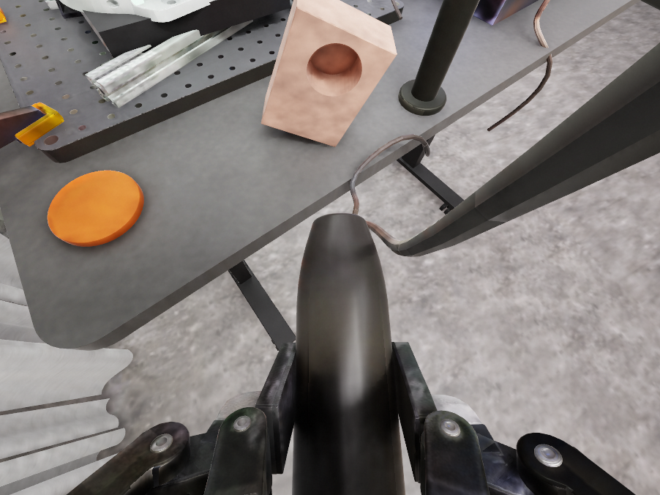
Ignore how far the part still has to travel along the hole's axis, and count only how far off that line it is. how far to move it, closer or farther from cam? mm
farther, 8 mm
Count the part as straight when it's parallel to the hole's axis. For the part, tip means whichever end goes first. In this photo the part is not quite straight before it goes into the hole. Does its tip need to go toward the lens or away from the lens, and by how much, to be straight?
Away from the lens, 9.5°
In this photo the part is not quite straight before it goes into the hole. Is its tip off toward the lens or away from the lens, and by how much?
Toward the lens, 9.5°
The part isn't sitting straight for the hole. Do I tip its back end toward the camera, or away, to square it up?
Toward
